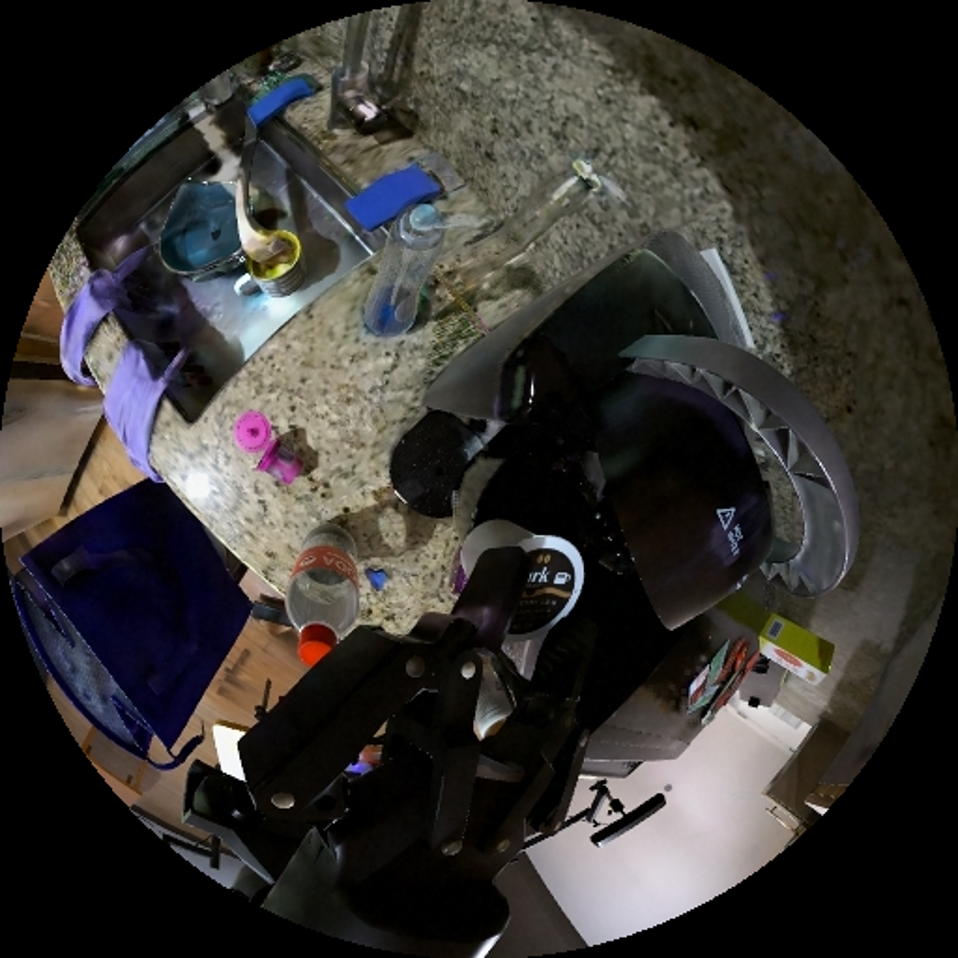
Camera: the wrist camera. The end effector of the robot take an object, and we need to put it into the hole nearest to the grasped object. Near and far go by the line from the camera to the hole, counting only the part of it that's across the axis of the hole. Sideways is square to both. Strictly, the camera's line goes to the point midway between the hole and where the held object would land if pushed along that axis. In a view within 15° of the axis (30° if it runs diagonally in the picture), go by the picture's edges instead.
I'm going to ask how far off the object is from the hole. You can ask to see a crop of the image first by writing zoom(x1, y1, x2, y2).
zoom(320, 400, 690, 770)
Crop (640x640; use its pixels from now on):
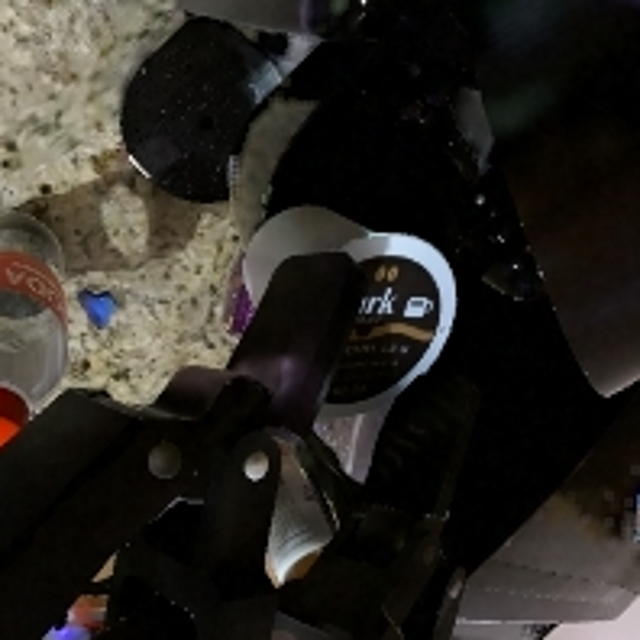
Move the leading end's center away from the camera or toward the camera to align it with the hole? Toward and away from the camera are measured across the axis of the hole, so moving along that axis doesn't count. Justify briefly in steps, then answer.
Leading end at [300, 261], hole at [389, 241]
Gap along the axis ≈ 3.7 mm
Pushed straight in, it lands at [295, 257]
Its miss has a component of 63.3 px toward the camera
Scale that way ≈ 2.55 px/mm
Offset = 63.3 / 2.55 = 24.8 mm
Answer: away
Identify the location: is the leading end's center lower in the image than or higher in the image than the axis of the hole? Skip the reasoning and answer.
lower
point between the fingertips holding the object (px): [397, 319]
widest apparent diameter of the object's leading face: 120 px
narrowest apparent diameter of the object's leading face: 99 px
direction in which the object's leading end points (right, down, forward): [-0.34, -0.22, 0.91]
